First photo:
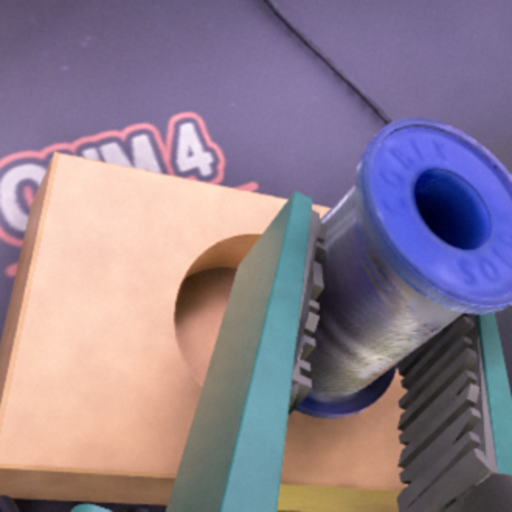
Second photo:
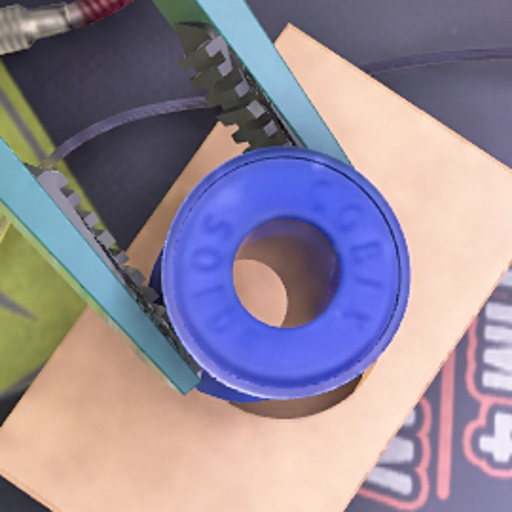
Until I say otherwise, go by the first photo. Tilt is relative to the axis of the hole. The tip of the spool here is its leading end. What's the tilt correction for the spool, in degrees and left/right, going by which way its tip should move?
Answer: 4° right

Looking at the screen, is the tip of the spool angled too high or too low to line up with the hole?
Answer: Too low

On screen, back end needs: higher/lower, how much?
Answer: Lower, 8°

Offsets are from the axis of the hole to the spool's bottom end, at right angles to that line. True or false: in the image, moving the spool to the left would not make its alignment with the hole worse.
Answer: True

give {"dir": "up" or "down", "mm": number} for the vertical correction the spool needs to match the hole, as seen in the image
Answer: {"dir": "up", "mm": 6.7}
